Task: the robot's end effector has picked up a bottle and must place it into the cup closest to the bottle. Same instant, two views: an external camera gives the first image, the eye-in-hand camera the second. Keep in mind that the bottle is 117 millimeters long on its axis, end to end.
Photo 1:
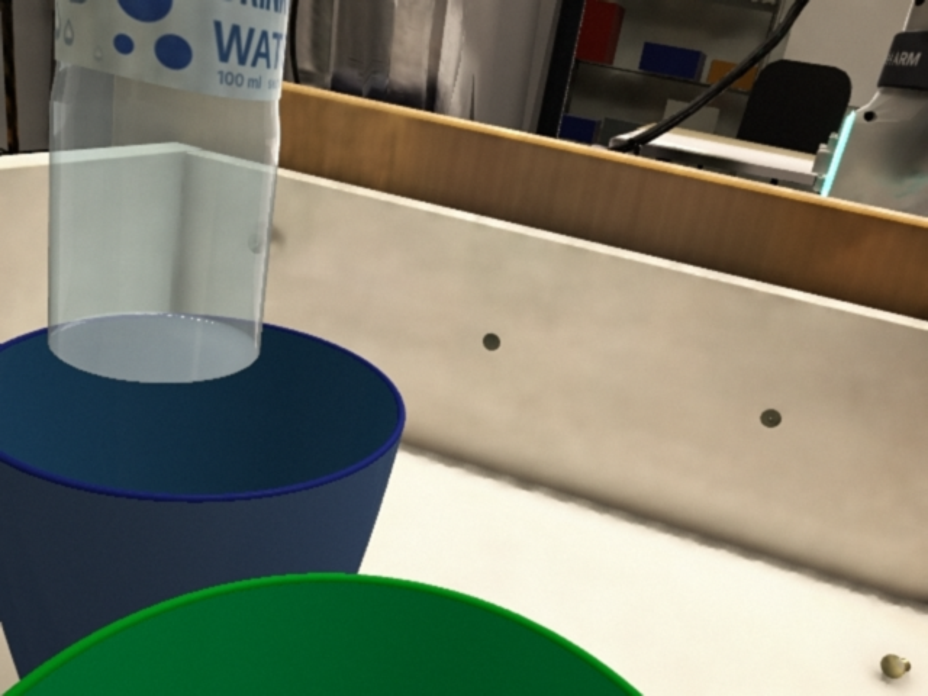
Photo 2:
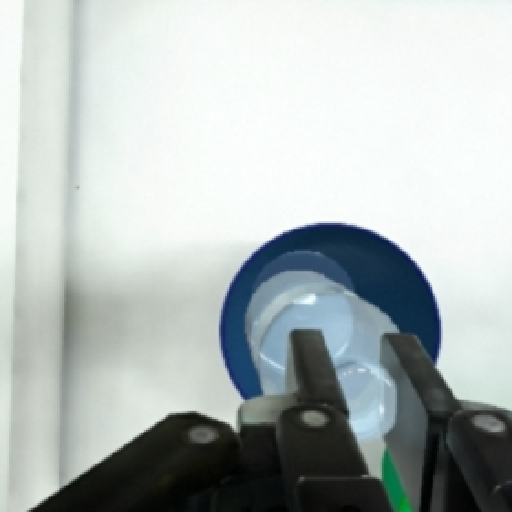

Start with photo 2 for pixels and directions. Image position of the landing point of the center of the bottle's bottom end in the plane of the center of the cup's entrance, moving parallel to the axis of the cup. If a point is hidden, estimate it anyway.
[297, 321]
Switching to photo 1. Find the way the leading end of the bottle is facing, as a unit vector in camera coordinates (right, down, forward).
[-0.17, 0.93, 0.32]
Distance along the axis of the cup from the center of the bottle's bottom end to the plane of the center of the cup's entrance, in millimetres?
3.1 mm
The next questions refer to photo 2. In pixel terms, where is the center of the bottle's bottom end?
[298, 323]
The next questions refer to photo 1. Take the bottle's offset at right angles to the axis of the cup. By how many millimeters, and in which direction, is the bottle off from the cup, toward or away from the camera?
9.1 mm away from the camera
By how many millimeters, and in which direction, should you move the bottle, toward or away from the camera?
9.1 mm toward the camera
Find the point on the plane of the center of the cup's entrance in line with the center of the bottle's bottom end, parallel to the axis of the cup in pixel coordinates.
[157, 363]
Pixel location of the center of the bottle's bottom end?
[158, 348]
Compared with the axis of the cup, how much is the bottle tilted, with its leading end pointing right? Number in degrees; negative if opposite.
0.0
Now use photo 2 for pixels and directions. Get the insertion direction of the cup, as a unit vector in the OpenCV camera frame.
[0.04, -0.01, 1.00]
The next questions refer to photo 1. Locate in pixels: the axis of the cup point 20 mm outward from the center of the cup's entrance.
[206, 282]
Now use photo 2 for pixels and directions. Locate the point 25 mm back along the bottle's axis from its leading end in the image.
[307, 334]
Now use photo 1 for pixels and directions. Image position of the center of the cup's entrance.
[199, 385]
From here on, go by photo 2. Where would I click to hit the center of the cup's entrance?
[330, 332]
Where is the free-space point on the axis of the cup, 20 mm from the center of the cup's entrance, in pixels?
[339, 343]
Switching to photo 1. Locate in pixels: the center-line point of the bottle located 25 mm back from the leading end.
[164, 220]
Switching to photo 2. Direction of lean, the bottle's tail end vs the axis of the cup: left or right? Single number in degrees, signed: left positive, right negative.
0.5
